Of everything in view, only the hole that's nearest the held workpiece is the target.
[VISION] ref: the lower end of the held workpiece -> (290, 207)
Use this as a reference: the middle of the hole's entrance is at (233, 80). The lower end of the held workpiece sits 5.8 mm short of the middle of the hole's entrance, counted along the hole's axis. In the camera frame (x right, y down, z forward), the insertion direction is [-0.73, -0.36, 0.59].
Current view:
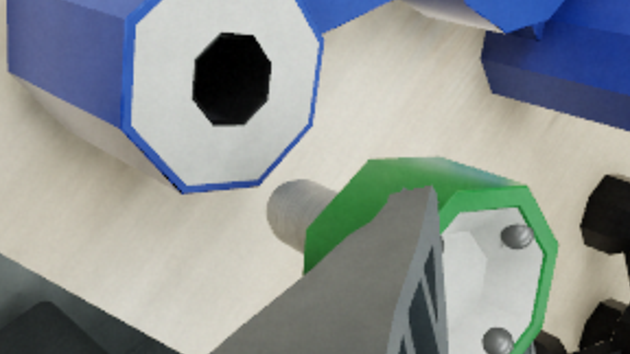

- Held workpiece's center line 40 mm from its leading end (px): (448, 290)
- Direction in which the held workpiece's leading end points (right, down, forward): [-0.62, -0.32, 0.71]
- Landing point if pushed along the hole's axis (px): (269, 197)

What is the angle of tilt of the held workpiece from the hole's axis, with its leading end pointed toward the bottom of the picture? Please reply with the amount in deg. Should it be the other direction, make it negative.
0

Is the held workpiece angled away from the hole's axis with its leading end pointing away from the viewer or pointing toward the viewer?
Away

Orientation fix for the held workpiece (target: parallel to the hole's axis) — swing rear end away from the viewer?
Yes

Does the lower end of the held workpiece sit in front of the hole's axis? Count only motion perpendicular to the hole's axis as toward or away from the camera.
No

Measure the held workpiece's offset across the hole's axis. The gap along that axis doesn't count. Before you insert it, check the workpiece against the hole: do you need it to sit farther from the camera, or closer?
Closer
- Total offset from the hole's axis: 22.2 mm
